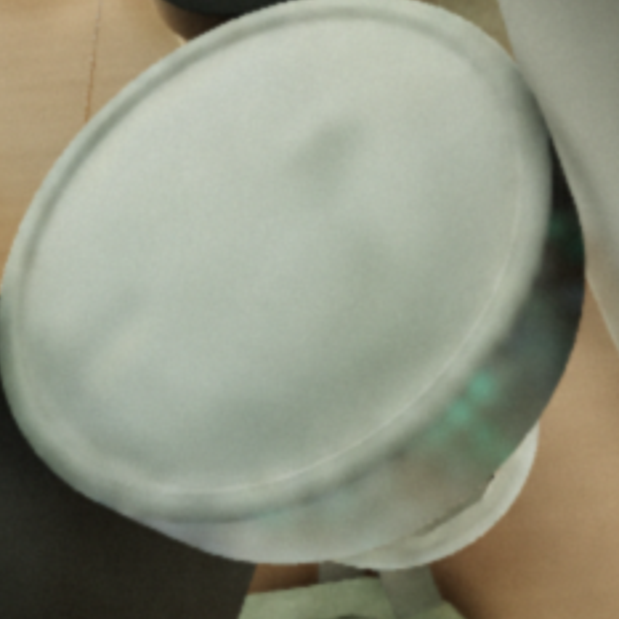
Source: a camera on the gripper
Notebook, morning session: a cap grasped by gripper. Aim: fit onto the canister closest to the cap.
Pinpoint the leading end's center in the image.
(311, 296)
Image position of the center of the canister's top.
(382, 408)
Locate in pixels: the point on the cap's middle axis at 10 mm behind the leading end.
(250, 229)
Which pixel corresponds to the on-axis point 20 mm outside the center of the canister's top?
(370, 378)
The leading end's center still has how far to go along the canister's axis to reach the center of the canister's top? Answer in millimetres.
Can't tell exactly from nearly end-on: probably 35 to 47 mm. A look from the side would settle it.
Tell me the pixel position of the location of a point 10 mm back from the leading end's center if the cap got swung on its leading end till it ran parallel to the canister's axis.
(290, 254)
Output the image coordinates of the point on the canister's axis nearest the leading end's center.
(349, 323)
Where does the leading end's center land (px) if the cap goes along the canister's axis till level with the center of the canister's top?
(357, 392)
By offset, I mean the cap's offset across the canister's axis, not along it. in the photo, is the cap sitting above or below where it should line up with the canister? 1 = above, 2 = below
1
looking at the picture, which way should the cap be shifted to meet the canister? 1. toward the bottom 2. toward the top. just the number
1
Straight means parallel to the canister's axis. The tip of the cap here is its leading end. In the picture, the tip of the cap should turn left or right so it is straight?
left
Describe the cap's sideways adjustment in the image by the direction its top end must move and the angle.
Right, 16°
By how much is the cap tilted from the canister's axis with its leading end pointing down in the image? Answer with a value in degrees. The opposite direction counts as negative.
13
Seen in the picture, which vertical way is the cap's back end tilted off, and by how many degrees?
Up, 13°
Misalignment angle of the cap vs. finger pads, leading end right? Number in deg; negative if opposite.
-1
